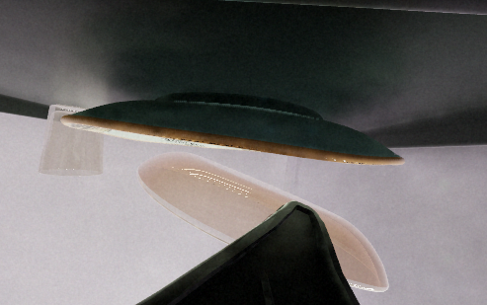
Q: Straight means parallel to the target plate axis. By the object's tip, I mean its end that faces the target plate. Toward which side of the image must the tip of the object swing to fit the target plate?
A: Left
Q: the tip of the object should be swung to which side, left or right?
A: left
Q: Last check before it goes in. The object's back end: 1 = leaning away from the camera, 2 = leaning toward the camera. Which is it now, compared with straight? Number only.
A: 2
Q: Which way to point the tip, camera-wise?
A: Toward the camera.
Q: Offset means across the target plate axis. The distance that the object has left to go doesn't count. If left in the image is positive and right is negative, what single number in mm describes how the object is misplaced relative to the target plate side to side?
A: -24.7 mm
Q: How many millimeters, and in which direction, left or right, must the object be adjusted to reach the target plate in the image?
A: 24.7 mm, left
